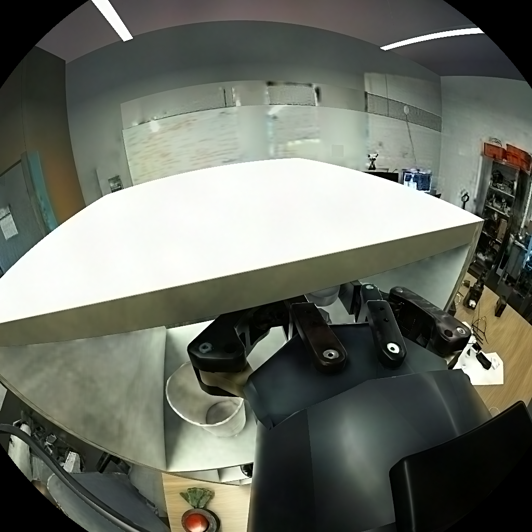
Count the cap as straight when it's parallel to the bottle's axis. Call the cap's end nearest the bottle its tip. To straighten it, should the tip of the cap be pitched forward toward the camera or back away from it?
The tip should be pitched forward toward the camera.
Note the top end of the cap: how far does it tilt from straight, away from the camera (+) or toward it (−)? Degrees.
-10°
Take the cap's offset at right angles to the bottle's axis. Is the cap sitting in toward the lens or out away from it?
out
